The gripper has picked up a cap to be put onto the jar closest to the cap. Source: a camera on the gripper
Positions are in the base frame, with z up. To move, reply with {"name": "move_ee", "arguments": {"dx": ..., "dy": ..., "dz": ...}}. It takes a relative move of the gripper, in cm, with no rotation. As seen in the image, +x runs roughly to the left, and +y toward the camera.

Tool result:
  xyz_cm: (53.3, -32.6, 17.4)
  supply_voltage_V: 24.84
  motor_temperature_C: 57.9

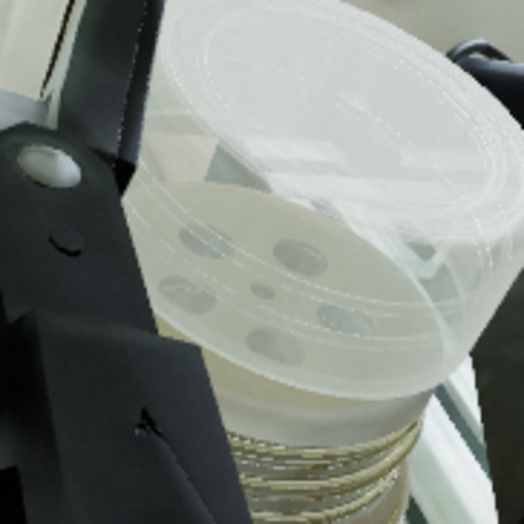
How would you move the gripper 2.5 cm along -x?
{"name": "move_ee", "arguments": {"dx": -2.5, "dy": 0.0, "dz": 0.0}}
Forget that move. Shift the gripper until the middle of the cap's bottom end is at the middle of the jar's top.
{"name": "move_ee", "arguments": {"dx": 0.0, "dy": 0.2, "dz": -0.5}}
